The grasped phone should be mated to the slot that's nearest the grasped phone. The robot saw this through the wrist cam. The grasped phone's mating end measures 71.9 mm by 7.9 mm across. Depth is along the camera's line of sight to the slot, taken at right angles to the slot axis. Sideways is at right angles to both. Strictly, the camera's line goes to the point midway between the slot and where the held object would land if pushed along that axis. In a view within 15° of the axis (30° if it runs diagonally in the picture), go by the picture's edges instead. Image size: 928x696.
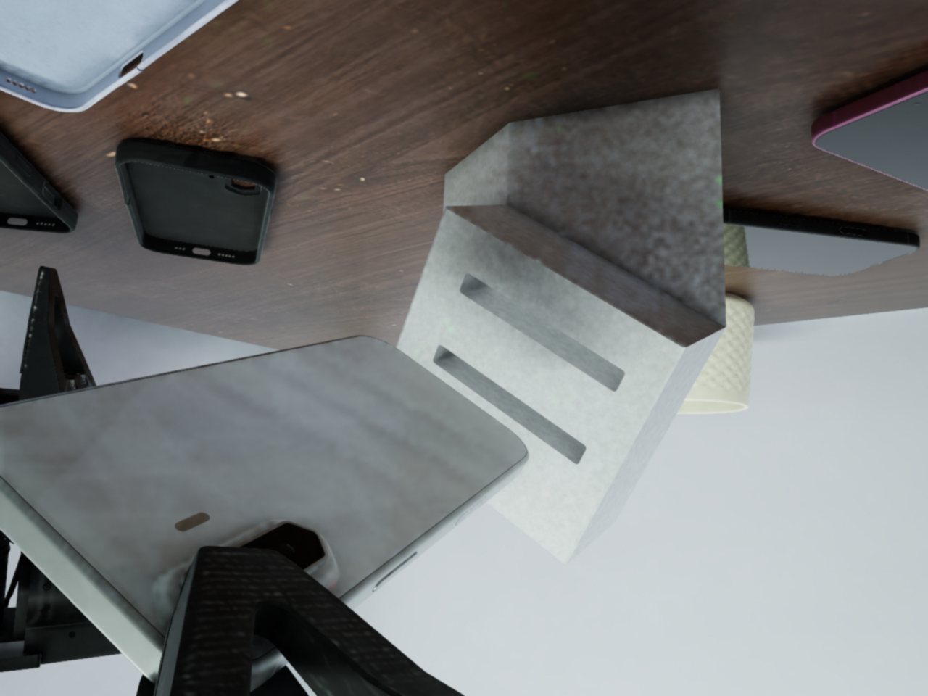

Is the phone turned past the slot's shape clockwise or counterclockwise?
clockwise
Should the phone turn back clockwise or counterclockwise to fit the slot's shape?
counterclockwise
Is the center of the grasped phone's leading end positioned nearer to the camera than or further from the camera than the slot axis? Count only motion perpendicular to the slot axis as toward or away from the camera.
Nearer
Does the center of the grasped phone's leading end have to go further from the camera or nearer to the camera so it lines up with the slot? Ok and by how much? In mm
Further, 3.9 mm
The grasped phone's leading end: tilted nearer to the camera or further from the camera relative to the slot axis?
Further
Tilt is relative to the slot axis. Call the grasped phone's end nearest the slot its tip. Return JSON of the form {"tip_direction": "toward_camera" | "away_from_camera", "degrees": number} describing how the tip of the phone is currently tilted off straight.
{"tip_direction": "away_from_camera", "degrees": 12}
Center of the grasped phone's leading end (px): [448, 396]
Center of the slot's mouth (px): [504, 401]
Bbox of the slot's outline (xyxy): [432, 343, 587, 465]
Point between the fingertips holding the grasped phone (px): [217, 595]
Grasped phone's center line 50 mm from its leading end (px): [372, 429]
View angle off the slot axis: 35°
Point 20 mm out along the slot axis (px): [475, 414]
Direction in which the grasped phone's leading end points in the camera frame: [0.41, -0.12, 0.91]
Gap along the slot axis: 35.1 mm
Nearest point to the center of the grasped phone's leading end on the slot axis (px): [450, 424]
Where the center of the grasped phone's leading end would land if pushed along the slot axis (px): [503, 375]
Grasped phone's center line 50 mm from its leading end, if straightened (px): [345, 435]
